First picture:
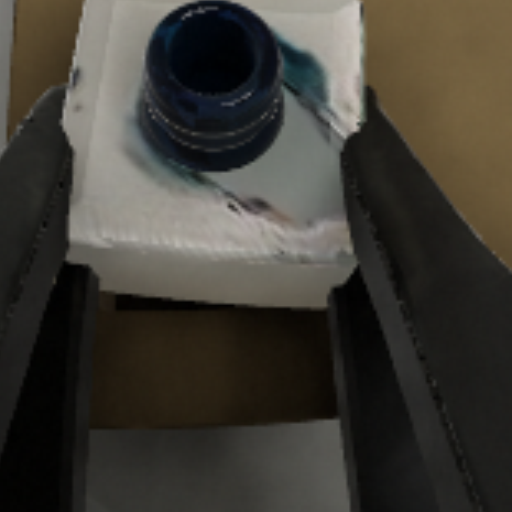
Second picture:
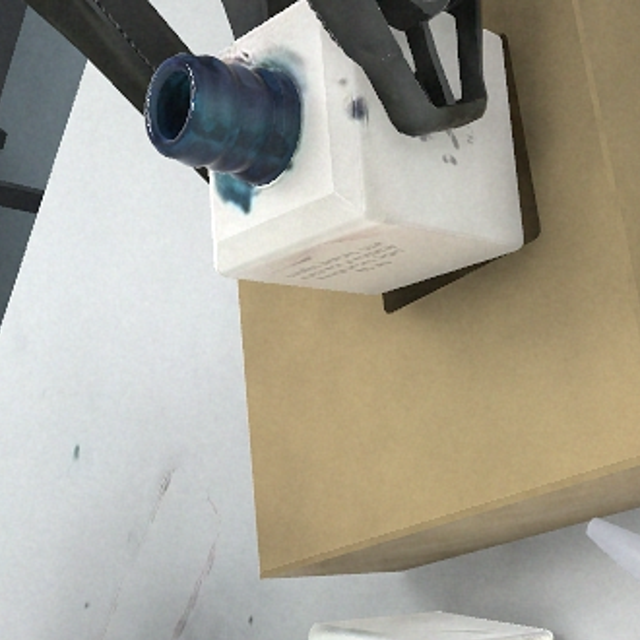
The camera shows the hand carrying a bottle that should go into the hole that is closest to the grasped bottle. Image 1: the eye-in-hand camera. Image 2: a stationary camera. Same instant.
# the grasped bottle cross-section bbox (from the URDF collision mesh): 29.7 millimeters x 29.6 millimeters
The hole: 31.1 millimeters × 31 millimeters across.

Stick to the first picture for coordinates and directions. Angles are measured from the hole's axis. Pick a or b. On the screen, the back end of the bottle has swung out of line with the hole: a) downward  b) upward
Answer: b
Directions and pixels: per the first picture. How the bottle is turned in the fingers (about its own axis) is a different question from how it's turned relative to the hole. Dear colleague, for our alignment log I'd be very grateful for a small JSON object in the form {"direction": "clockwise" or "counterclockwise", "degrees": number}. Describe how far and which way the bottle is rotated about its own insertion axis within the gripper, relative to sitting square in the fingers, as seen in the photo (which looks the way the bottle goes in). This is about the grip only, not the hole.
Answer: {"direction": "clockwise", "degrees": 6}
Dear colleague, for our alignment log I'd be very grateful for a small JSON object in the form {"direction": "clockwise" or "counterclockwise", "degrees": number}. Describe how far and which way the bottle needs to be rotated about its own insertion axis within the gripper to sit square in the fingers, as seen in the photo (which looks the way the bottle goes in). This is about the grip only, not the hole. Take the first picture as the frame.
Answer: {"direction": "counterclockwise", "degrees": 6}
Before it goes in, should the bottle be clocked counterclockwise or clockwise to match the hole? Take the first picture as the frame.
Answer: counterclockwise
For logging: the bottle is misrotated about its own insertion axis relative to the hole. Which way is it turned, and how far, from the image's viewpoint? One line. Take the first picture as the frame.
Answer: clockwise 8 degrees
